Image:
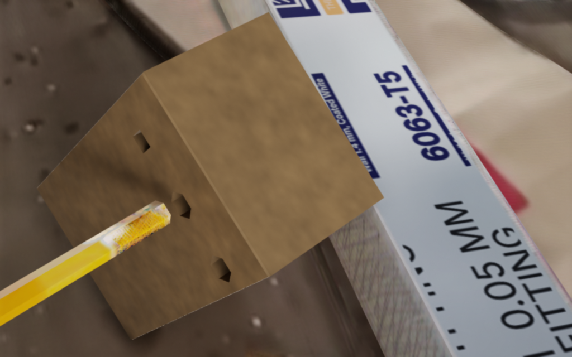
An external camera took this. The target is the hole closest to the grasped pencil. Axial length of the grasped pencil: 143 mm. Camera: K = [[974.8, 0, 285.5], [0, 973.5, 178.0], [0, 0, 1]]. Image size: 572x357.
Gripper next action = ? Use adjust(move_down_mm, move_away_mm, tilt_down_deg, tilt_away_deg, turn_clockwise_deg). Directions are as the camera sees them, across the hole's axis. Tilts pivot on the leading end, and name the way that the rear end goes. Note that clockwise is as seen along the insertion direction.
adjust(1.1, 4.2, 0, -1, 0)
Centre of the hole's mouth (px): (181, 205)
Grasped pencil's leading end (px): (162, 211)
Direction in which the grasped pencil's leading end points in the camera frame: [0.71, -0.44, 0.55]
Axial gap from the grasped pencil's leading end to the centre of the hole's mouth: 9 mm
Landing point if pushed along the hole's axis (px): (184, 198)
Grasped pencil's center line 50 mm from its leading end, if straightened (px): (21, 295)
